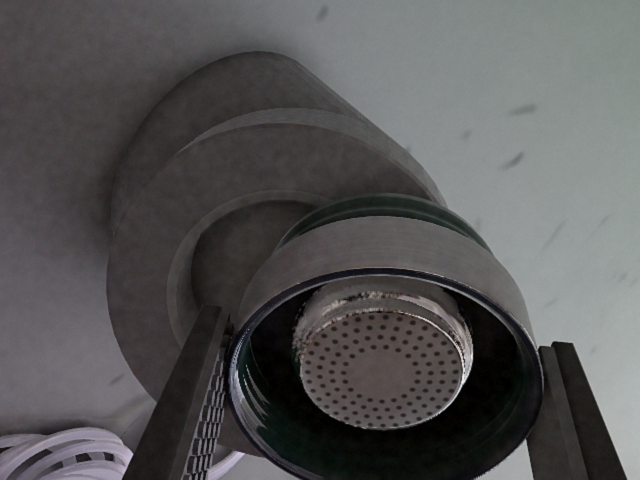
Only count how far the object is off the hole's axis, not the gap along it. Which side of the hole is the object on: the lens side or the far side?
the lens side
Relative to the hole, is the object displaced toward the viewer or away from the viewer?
Toward the viewer
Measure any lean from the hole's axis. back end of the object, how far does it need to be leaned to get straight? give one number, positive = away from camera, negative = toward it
-14°
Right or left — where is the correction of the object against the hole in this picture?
Left
